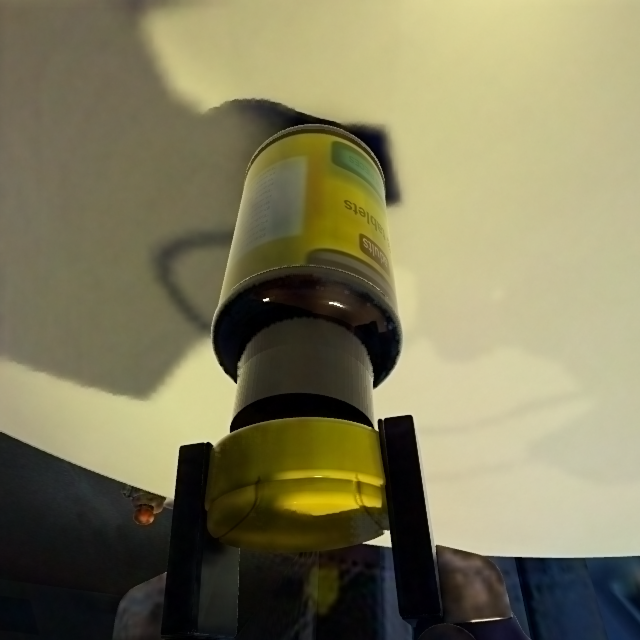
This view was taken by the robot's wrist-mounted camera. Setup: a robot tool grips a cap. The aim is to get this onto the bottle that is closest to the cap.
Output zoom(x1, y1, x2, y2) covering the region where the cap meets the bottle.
zoom(160, 370, 420, 630)
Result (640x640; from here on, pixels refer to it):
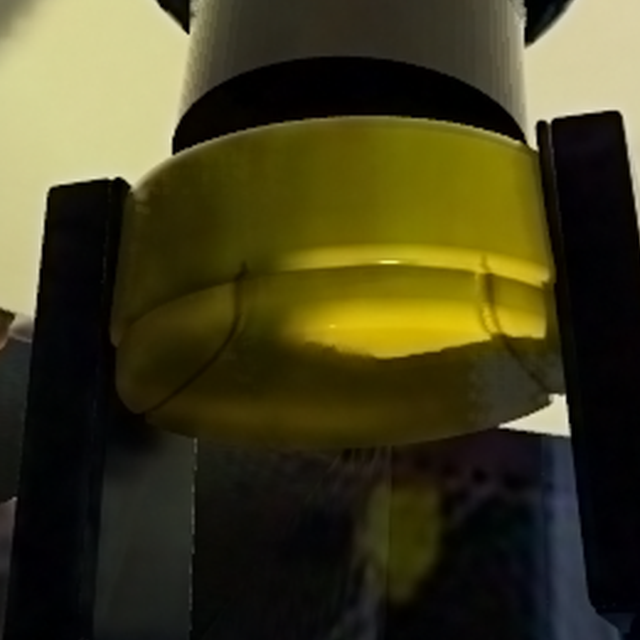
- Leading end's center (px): [347, 213]
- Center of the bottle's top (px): [350, 166]
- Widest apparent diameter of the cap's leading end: 445 px
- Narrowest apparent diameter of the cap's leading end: 170 px
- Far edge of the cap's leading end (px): [340, 288]
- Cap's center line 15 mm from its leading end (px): [353, 383]
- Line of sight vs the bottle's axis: 58.1 deg
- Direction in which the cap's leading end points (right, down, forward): [-0.06, -0.81, 0.59]
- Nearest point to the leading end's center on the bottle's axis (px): [348, 201]
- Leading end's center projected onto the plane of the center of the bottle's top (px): [349, 178]
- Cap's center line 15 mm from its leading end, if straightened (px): [337, 374]
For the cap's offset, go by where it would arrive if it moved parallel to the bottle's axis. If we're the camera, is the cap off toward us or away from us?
away from us
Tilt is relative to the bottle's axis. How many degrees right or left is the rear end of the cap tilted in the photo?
5.4° right.
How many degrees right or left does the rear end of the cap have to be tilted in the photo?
5.4° left.
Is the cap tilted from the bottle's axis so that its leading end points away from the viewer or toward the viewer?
Toward
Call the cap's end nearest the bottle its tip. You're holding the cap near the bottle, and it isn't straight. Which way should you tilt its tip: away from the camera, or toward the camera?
away
